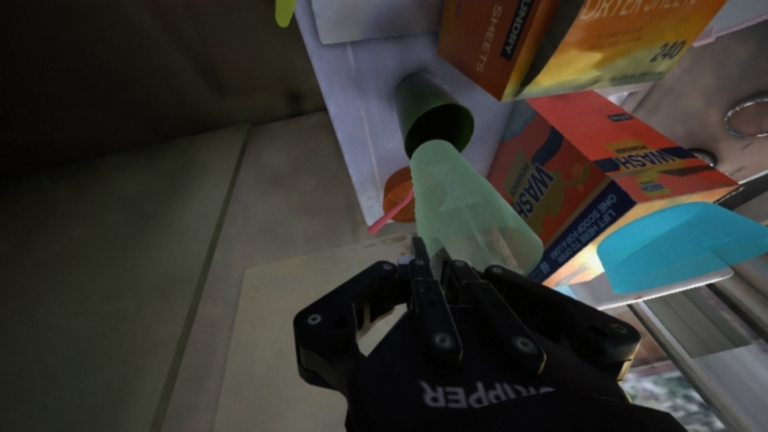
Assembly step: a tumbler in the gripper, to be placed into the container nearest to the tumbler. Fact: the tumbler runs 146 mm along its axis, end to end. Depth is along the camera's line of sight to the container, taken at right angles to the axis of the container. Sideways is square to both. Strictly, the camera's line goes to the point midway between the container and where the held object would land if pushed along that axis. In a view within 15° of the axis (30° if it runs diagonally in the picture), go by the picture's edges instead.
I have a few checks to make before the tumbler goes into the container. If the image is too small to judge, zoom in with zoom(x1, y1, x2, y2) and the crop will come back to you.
zoom(310, 70, 630, 390)
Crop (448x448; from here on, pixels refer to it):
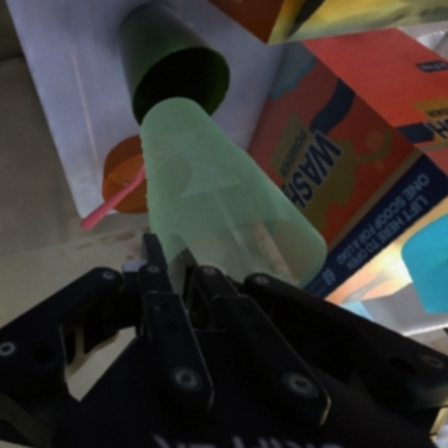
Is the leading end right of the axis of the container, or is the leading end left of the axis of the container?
left
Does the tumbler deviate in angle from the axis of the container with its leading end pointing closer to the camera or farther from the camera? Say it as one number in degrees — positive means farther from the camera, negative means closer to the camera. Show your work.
If it were straight, the tumbler would be seen about 45° from end-on
It's seen about 33° from end-on
Its back end leans 45 - 33 = 12° closer to the camera, so its leading end points farther from the camera
Answer: 12
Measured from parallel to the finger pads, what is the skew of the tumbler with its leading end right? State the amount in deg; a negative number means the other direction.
-5
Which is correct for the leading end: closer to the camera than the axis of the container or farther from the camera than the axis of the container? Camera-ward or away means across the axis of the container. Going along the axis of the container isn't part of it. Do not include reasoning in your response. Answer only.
farther
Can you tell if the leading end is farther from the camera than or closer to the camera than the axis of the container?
farther
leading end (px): (172, 127)
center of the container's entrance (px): (180, 95)
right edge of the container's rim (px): (227, 67)
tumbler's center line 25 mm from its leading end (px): (179, 143)
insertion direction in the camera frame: [-0.18, -0.78, 0.60]
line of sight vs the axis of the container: 41 degrees
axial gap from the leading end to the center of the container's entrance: 7.7 mm
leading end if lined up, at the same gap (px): (184, 101)
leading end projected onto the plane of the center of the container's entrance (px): (169, 121)
